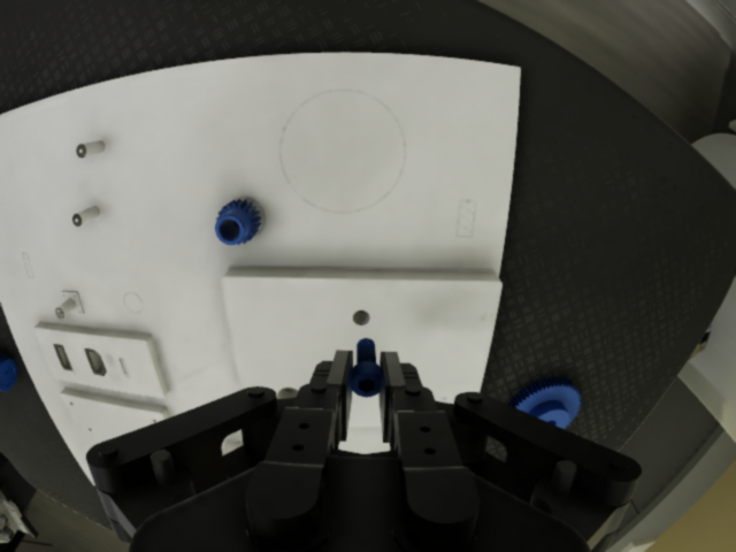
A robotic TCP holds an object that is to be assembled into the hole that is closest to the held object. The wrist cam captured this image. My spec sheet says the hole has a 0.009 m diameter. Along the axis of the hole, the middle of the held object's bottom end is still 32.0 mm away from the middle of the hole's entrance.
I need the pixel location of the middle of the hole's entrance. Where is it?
(361, 318)
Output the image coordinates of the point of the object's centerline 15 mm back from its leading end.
(366, 364)
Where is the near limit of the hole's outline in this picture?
(361, 310)
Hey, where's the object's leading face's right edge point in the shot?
(375, 344)
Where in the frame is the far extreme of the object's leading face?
(365, 352)
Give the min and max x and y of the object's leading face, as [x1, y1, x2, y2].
[356, 337, 375, 352]
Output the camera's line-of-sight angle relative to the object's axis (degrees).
34
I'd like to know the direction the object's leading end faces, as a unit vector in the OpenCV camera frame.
[-0.02, -0.40, 0.91]
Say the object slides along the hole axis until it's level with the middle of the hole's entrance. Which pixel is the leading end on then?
(365, 310)
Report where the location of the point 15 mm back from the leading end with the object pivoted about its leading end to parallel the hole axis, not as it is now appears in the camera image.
(365, 364)
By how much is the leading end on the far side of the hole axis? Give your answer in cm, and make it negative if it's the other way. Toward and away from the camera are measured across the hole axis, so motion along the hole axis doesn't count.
-0.4
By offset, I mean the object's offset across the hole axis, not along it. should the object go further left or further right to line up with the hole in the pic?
further left
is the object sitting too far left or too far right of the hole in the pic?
too far right
